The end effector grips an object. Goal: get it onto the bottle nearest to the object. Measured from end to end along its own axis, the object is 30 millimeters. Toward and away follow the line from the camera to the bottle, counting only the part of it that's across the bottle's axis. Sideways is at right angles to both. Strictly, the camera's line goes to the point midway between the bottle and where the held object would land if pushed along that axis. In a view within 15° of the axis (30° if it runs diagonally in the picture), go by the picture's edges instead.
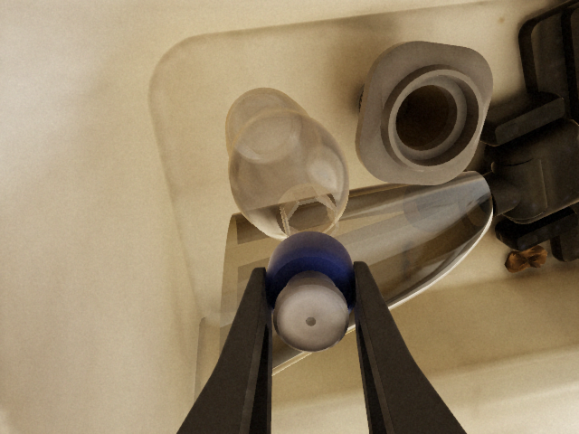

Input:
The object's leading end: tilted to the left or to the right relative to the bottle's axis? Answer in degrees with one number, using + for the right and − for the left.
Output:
7
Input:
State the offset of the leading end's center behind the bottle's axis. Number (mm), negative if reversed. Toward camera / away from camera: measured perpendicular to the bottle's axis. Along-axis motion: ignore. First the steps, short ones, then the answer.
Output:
Leading end at (310, 271), bottle at (312, 224)
Gap along the axis ≈ 26.1 mm
Pushed straight on, it lands at (296, 235)
Its miss has a component of 3.8 px away from the viewer
Scale that way ≈ 2.42 px/mm
Offset = 3.8 / 2.42 = 1.6 mm
Answer: 1.6
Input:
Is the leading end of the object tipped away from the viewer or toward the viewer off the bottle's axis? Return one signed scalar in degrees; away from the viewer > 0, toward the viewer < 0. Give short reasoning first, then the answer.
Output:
Leading end at (310, 271)
30 mm back along its center line: (311, 321)
If it were straight, that would be at (334, 335)
The difference has a component of 19.5 px toward the viewer
At about 3.27 px/mm, that's 19.5 / 3.27 = 6.0 mm
Its tail end leans asin(6.0 / 30) = 12° that way, so its leading end points away from the viewer
Answer: 12
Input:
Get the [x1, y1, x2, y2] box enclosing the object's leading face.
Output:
[267, 231, 353, 310]
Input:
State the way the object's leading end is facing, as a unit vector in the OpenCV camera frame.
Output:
[0.04, -0.27, 0.96]
